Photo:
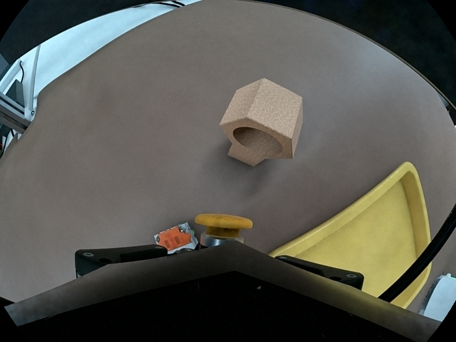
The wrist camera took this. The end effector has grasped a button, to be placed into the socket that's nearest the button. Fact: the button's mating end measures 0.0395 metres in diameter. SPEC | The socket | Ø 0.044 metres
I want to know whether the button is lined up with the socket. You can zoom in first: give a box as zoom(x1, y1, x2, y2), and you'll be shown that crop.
zoom(170, 50, 410, 290)
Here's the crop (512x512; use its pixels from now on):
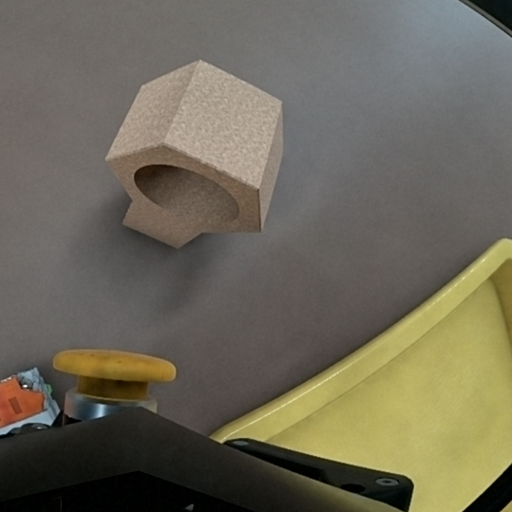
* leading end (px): [116, 350]
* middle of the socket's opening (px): [185, 196]
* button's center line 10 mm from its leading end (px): [113, 381]
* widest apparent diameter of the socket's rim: 112 px
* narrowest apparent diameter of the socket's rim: 47 px
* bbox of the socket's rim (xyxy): [133, 164, 239, 223]
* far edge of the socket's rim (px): [178, 215]
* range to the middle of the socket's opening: 15.3 cm
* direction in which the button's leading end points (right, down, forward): [0.09, -0.97, 0.22]
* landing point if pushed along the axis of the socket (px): [184, 179]
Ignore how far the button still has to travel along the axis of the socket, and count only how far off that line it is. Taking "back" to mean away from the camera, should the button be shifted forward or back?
back
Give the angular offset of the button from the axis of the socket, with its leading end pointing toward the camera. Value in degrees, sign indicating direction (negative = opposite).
1
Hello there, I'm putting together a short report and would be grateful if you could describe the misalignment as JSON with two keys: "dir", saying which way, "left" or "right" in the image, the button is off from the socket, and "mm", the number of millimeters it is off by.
{"dir": "left", "mm": 2.6}
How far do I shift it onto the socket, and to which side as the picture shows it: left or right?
2.6 mm to the right
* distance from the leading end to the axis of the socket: 13.9 mm
